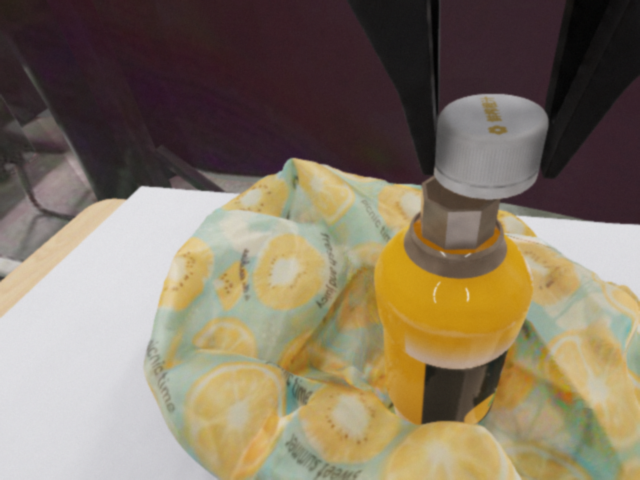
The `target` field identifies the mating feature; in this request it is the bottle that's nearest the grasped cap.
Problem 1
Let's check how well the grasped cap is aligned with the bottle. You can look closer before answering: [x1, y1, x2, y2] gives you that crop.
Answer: [390, 60, 600, 270]
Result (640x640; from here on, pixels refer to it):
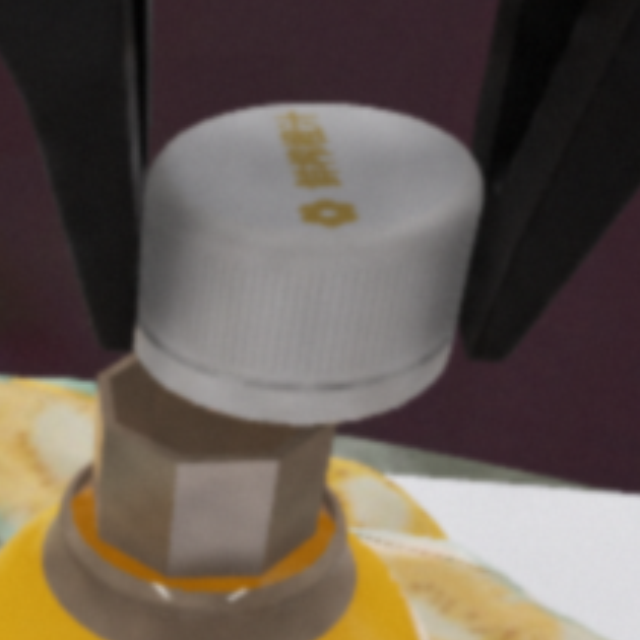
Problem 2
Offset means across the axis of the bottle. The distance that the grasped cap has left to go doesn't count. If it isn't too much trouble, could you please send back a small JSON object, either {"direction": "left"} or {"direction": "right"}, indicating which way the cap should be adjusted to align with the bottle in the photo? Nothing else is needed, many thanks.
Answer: {"direction": "left"}
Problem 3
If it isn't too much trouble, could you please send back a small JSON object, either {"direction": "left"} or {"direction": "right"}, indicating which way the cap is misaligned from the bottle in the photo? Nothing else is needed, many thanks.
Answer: {"direction": "right"}
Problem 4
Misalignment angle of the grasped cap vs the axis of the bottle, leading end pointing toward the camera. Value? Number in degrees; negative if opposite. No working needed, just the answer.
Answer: -1
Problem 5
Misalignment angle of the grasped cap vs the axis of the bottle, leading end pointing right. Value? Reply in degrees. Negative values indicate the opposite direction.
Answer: 0
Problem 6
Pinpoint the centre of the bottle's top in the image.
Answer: (212, 396)
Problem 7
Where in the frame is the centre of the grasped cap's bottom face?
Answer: (284, 336)
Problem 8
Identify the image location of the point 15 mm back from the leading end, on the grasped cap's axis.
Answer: (304, 205)
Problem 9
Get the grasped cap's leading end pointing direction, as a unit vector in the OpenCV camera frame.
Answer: [0.13, 0.74, 0.66]
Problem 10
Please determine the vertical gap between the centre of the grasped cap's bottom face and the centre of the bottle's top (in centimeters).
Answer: 0.73 cm
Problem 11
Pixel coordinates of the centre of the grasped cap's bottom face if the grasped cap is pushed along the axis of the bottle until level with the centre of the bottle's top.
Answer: (275, 394)
